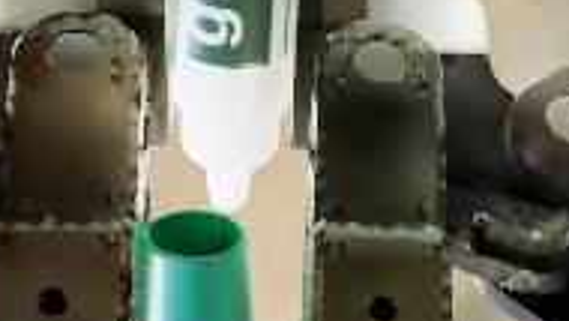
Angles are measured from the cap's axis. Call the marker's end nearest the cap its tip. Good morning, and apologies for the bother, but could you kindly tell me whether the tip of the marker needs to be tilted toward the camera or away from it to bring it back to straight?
Toward
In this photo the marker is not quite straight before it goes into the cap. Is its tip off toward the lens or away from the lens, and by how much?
Away from the lens, 13°
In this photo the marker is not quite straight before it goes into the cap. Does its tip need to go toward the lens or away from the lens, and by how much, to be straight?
Toward the lens, 13°
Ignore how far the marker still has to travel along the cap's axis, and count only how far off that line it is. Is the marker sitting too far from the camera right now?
No
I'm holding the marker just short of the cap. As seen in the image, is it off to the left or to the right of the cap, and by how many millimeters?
To the right, 4.6 mm
